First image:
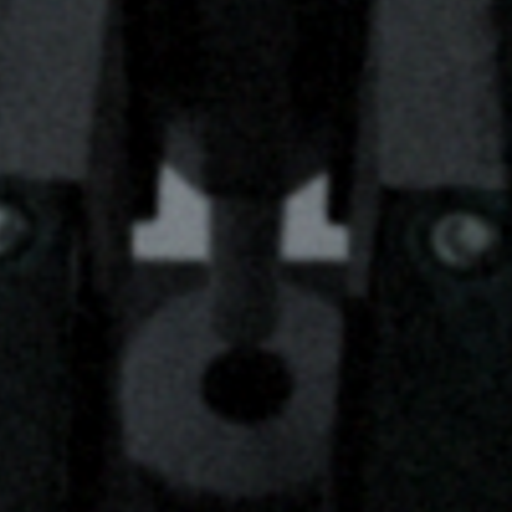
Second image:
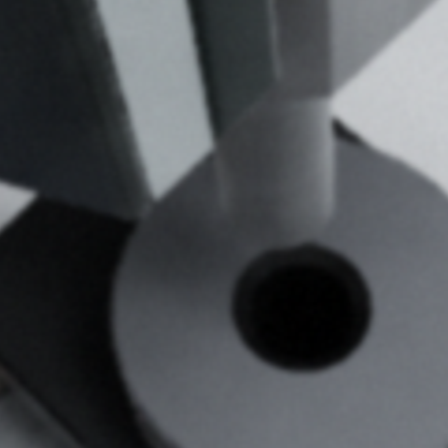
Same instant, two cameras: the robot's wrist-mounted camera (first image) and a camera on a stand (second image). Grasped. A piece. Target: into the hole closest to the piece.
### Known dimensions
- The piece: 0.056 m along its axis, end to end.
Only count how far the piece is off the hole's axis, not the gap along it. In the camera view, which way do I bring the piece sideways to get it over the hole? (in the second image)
To the right

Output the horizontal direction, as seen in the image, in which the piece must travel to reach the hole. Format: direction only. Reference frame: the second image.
right

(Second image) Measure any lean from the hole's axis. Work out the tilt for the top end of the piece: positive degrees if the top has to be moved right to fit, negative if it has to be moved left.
+2°

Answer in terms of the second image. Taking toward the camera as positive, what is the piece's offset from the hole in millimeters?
-1.5 mm
